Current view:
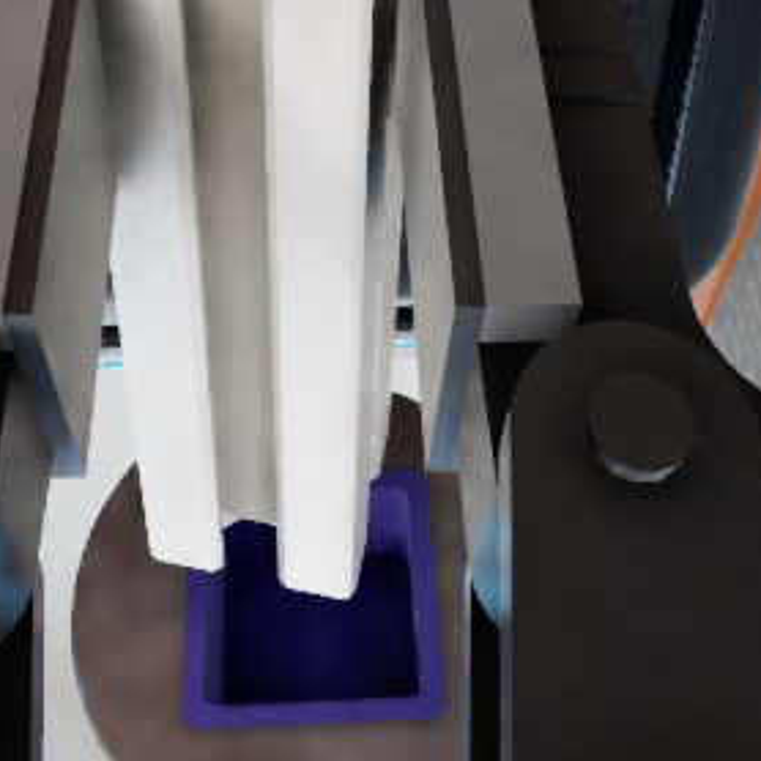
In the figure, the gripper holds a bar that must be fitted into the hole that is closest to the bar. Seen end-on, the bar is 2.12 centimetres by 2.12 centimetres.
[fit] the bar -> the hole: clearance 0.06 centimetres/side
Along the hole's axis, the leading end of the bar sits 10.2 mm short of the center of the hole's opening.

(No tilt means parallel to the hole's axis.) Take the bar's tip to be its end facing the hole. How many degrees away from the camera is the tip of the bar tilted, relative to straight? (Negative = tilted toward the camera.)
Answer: -5°

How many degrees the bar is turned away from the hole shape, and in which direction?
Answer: 14° clockwise

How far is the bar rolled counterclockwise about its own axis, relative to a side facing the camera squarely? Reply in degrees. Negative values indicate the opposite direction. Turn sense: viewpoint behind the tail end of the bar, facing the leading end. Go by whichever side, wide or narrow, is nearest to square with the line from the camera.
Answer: -15

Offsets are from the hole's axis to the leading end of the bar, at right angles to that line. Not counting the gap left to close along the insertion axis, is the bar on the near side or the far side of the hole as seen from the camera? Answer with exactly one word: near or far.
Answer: far

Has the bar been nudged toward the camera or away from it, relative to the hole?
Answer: Away from it

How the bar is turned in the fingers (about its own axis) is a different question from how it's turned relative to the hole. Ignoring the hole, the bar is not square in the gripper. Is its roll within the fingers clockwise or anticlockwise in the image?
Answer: Clockwise

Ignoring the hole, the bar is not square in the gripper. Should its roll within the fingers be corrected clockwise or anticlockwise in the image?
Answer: Anticlockwise

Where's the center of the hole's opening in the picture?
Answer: [310, 590]

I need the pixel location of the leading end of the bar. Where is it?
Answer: [273, 486]

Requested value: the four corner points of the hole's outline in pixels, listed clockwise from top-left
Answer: [208, 496], [406, 486], [424, 696], [202, 706]

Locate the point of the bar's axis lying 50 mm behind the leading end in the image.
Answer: [263, 140]

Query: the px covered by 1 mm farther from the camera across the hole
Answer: 9.3

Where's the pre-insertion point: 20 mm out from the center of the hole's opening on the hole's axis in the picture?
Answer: [297, 504]

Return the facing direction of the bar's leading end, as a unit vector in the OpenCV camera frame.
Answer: [0.01, 0.77, 0.63]

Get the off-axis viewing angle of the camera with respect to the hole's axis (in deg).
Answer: 23 degrees

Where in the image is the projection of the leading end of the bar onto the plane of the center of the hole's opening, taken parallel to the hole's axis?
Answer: [281, 529]

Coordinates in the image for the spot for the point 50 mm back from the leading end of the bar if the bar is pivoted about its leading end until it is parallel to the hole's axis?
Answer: [222, 188]
